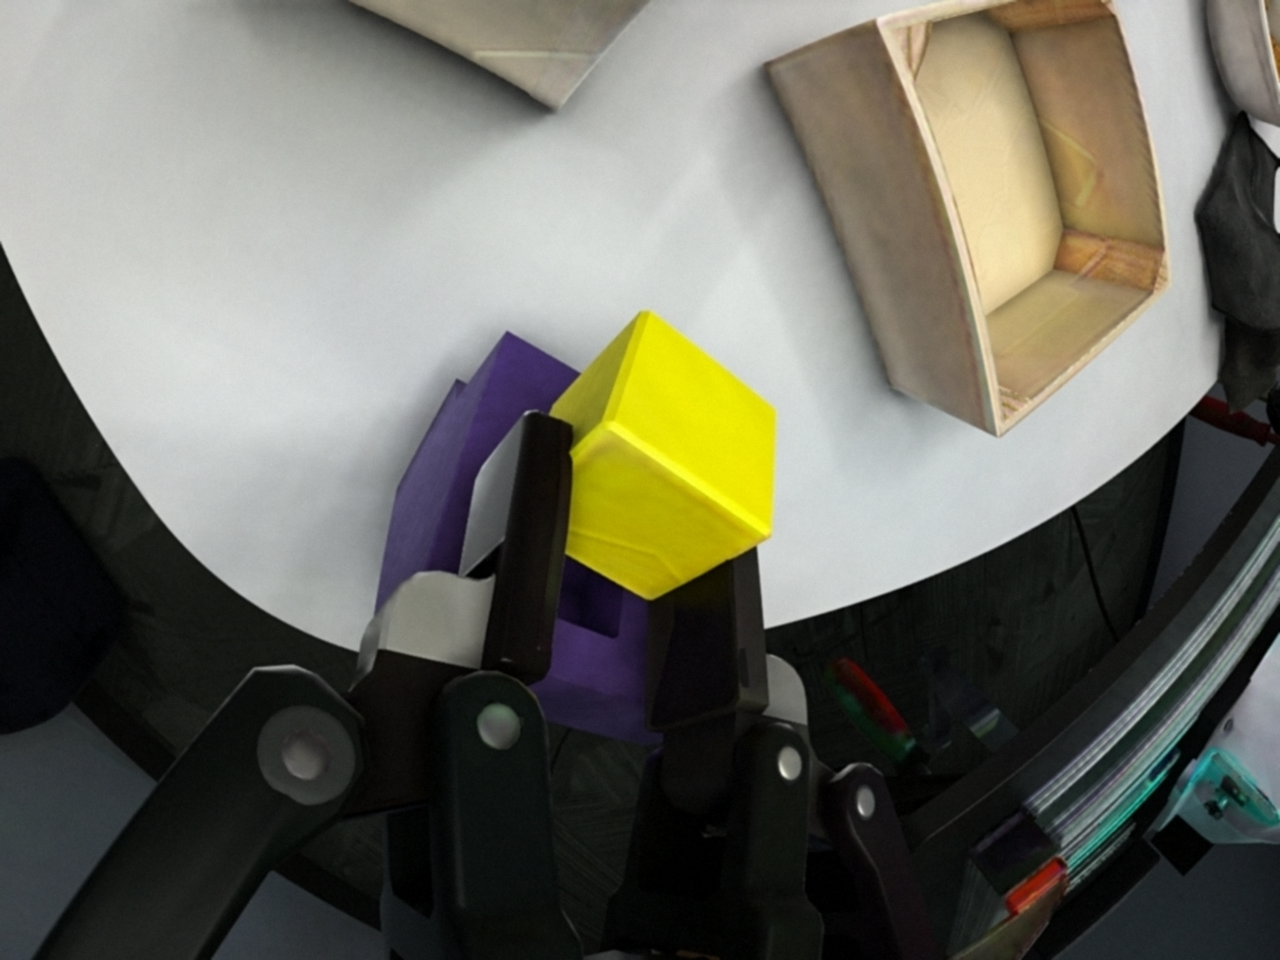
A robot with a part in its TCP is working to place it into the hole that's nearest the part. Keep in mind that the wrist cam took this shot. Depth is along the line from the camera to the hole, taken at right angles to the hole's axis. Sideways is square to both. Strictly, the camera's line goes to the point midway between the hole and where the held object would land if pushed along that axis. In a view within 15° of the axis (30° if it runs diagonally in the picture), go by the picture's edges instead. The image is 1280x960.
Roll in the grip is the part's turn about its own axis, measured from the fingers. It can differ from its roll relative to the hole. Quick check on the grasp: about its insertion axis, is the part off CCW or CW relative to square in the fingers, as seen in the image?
CW
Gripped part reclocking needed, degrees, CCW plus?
+12°
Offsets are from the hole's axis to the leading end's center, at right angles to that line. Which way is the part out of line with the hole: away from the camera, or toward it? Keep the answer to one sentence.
It is out of line away from the camera.
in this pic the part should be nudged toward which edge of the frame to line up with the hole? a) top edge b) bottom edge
b
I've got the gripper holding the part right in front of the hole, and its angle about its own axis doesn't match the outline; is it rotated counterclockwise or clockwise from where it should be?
It's rotated 7° clockwise from where it should be.
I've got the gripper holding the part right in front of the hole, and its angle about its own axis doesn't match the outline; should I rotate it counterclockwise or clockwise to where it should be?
Rotate it 7° counterclockwise.
